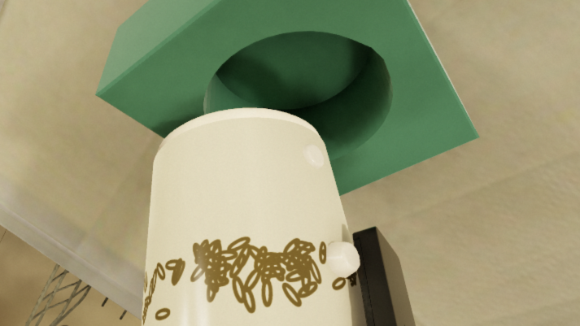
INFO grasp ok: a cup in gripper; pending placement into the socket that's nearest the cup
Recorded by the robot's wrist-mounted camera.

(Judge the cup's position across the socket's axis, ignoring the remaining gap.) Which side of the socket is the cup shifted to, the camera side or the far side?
The far side, 13.2 mm.

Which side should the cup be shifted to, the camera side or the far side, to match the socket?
The camera side, 13.2 mm.

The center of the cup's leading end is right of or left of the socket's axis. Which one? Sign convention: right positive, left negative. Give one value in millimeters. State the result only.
-22.0

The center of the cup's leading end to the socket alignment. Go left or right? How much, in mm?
22.0 mm right

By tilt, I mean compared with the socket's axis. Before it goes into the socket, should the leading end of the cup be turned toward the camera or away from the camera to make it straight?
away

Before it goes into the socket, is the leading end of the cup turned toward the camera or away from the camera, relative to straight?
toward

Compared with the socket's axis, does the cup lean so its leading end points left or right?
Left

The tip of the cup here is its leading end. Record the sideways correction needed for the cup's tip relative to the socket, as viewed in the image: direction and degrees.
Right, 4°
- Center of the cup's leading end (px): (240, 151)
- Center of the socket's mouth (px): (299, 111)
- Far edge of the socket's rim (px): (297, 167)
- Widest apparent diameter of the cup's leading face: 160 px
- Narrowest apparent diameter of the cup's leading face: 80 px
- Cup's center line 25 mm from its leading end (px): (247, 215)
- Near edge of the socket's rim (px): (301, 29)
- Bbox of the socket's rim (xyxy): [203, 31, 392, 167]
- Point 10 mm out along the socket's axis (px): (302, 132)
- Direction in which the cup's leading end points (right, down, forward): [-0.13, -0.86, 0.49]
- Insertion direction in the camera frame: [-0.06, -0.77, 0.63]
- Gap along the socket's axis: 6.2 mm
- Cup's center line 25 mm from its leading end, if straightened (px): (241, 210)
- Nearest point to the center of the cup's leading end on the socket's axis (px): (300, 124)
